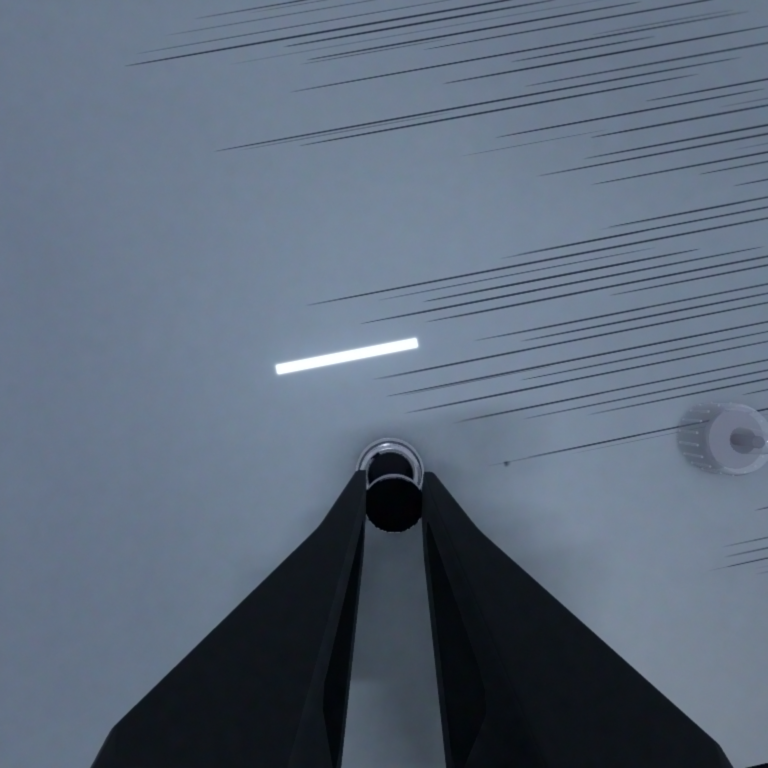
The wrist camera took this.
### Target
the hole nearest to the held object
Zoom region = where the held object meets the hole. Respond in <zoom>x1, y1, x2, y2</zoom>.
<zoom>330, 390, 460, 520</zoom>
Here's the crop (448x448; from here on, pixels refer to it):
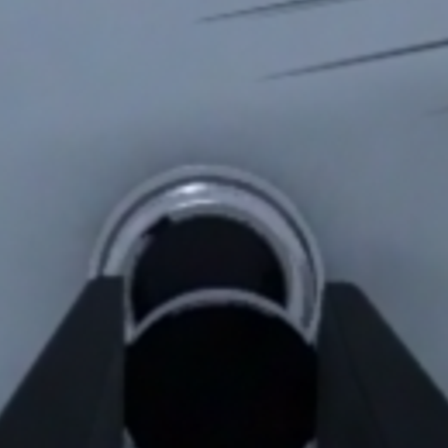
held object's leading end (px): [219, 381]
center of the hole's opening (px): [207, 297]
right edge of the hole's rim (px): [301, 296]
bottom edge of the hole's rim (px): [207, 392]
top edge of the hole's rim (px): [207, 202]
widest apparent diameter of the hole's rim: 188 px
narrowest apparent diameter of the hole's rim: 184 px
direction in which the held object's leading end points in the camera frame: [0.01, -0.16, 0.99]
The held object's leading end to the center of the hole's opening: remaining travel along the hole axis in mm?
Hard to tell when looking along the axis: about 22 to 37 mm. A look from the side would help.
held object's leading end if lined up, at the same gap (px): [216, 361]
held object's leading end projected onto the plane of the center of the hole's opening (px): [210, 313]
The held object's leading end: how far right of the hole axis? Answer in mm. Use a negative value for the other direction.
+0.3
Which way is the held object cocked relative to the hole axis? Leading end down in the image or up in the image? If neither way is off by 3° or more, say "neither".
up
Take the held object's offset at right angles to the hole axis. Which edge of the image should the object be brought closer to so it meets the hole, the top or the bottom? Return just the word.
top
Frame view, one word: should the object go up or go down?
up
